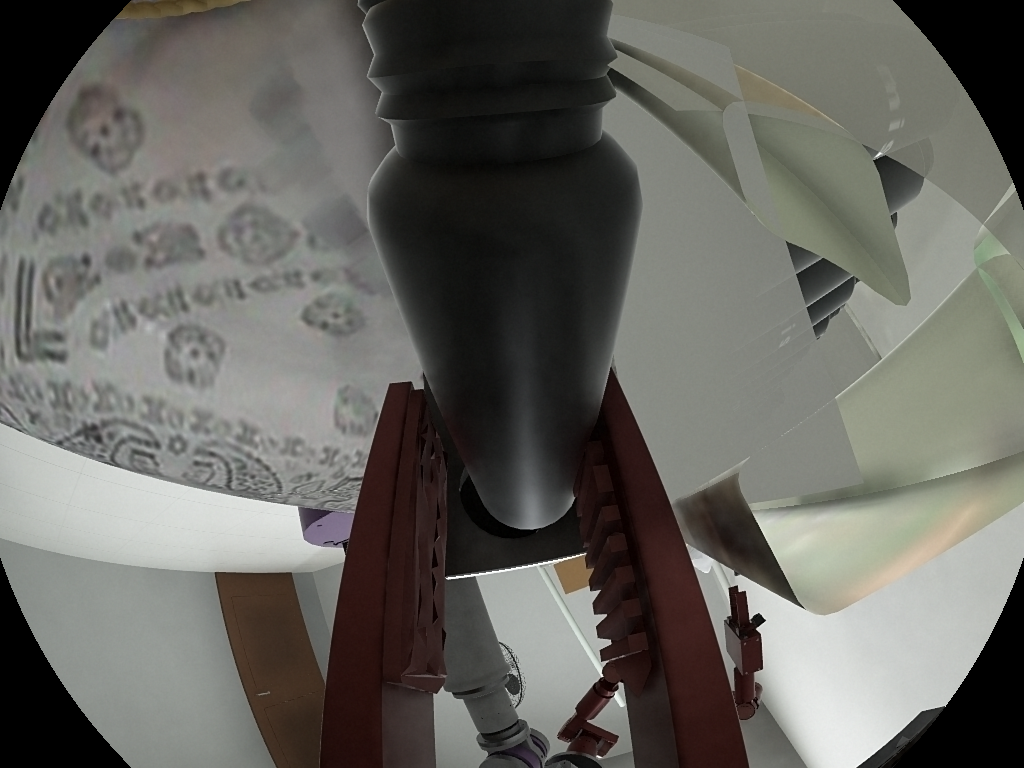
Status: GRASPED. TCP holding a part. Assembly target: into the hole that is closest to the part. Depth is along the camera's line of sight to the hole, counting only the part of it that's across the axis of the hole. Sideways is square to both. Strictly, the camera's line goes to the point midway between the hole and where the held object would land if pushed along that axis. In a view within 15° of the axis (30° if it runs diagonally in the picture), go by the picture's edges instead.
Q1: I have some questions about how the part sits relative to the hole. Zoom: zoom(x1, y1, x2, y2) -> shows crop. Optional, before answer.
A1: zoom(310, 130, 800, 620)
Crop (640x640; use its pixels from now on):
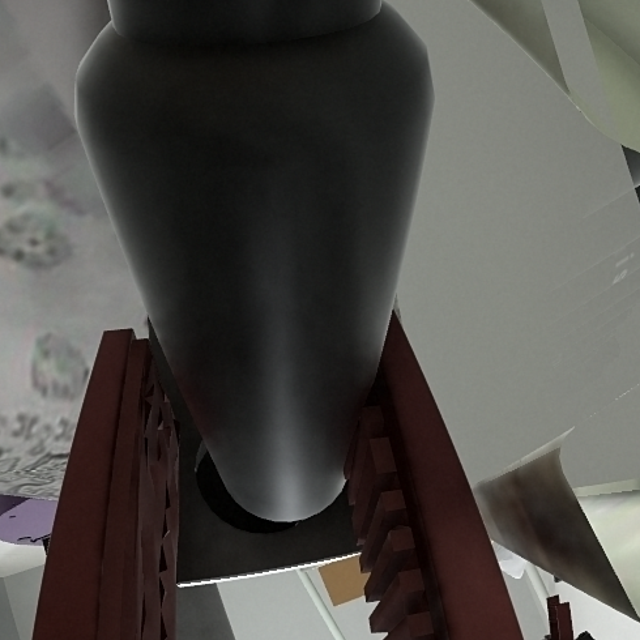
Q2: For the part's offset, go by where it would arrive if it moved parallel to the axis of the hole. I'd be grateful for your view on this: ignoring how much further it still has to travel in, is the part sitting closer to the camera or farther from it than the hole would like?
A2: farther
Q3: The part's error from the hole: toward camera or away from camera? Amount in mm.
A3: Away from camera, 2.0 mm.
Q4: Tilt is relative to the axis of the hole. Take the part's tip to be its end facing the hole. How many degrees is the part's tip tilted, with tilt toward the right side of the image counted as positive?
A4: 12°
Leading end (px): (285, 461)
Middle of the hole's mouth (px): (262, 468)
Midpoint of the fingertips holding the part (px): (253, 380)
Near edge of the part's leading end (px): (253, 515)
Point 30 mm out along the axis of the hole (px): (293, 408)
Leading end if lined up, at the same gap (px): (265, 461)
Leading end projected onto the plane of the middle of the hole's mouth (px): (280, 467)
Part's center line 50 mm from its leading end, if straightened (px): (384, 304)
